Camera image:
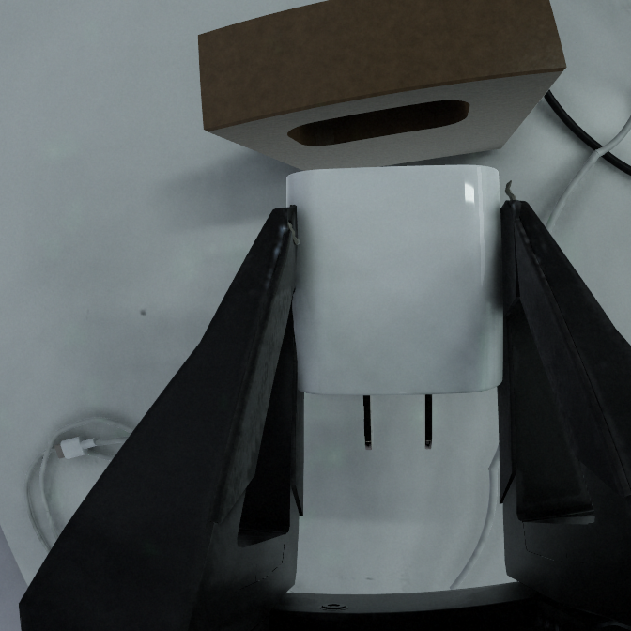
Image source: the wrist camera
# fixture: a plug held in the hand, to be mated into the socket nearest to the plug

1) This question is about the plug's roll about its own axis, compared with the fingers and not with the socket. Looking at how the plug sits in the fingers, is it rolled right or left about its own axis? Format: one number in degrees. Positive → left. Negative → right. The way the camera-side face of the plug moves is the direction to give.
4
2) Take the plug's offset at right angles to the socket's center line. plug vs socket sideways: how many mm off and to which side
1 mm, right
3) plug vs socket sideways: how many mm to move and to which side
1 mm, left
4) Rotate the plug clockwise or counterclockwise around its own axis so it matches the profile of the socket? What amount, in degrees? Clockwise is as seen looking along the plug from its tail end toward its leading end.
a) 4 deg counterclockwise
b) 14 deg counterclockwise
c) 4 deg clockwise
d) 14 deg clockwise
a
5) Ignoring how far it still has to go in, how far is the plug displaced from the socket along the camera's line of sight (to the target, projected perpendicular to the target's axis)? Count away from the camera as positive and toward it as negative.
-14 mm
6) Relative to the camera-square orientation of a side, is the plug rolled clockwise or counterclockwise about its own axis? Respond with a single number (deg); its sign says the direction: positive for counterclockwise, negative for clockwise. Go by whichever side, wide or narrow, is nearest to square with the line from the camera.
1
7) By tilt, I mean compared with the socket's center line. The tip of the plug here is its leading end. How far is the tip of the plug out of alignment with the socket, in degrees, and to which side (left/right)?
7 degrees, right
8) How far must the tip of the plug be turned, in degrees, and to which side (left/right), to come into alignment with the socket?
7 degrees, left
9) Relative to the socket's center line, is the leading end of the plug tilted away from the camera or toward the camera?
Away
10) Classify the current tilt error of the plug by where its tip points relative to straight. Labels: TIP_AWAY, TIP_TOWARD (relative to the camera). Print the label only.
TIP_AWAY
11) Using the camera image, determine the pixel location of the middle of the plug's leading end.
(392, 178)
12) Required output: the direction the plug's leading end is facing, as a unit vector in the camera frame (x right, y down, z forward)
[-0.02, -1.00, 0.04]
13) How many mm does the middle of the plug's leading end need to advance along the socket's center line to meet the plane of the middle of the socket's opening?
15 mm
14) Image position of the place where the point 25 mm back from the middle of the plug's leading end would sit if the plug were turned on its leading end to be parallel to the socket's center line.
(409, 296)
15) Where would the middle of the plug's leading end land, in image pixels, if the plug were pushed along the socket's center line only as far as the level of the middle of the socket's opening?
(382, 110)
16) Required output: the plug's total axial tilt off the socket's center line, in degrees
7
